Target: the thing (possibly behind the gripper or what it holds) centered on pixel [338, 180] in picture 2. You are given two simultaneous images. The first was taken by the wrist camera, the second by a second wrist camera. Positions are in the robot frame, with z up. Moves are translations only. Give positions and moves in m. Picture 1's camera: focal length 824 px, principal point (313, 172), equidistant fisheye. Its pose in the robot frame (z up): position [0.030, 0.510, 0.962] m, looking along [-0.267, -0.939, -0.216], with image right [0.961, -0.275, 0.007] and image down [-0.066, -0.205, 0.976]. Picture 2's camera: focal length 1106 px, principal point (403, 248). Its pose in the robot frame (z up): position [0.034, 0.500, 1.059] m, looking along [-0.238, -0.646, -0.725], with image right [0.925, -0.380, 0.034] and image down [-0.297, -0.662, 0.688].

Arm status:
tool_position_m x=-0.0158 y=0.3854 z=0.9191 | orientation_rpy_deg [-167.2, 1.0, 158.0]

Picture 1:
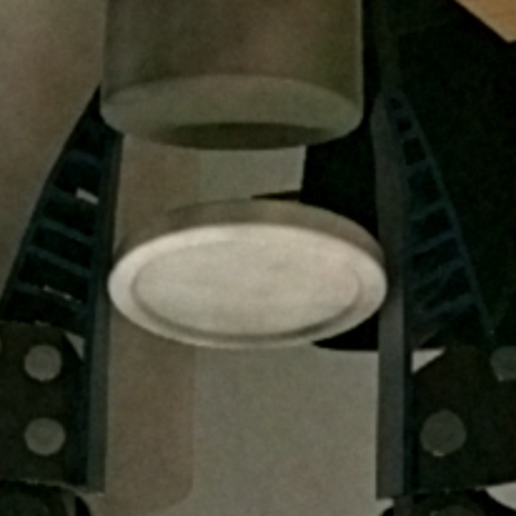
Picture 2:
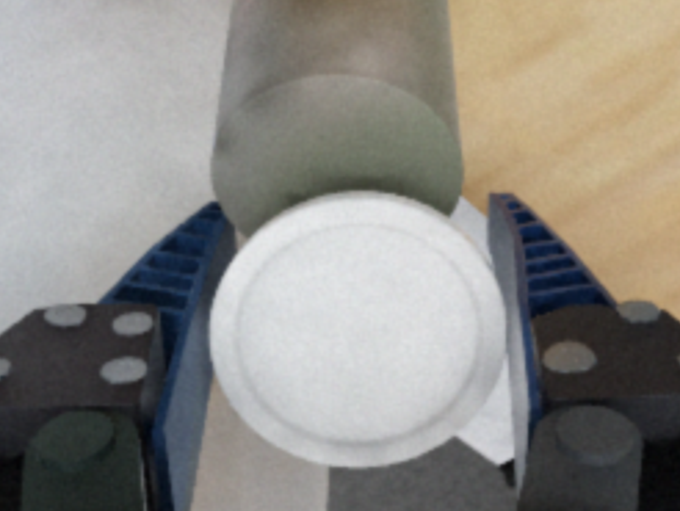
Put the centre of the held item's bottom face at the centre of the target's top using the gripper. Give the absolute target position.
x=-0.0147 y=0.3960 z=0.8983
